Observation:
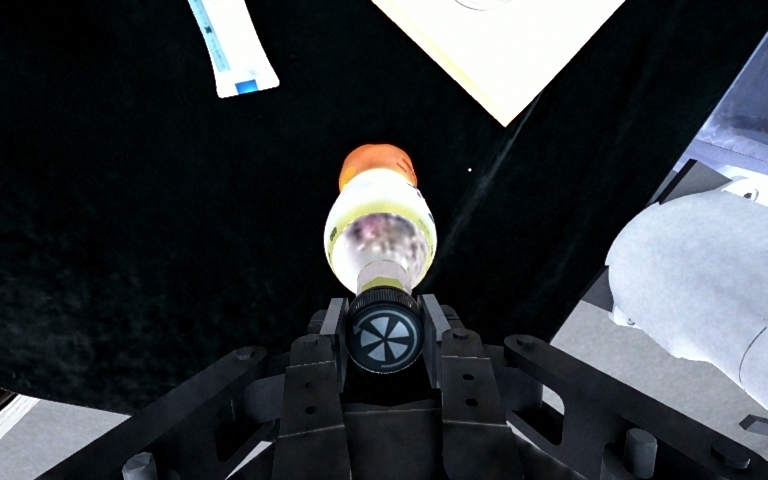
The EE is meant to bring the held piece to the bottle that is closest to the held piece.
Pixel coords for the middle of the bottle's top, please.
(383, 297)

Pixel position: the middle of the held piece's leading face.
(383, 319)

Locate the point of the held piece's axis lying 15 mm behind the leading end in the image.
(384, 337)

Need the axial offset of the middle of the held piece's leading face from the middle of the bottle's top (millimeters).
11.7 mm

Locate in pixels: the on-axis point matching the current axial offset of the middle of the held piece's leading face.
(384, 313)

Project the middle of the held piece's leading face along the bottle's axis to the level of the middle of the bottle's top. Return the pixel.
(383, 303)

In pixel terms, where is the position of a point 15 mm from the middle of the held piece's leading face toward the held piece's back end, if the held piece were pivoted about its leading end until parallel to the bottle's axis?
(385, 344)

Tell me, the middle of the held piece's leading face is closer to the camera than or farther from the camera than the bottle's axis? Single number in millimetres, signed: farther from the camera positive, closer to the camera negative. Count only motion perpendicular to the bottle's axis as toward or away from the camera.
3.2

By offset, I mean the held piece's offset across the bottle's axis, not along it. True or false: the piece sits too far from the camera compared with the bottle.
True

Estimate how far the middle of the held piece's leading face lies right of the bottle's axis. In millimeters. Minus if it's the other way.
-0.4

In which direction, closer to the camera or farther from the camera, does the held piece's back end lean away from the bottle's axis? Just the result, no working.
closer

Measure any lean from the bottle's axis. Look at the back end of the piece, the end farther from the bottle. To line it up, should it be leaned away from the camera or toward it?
Away
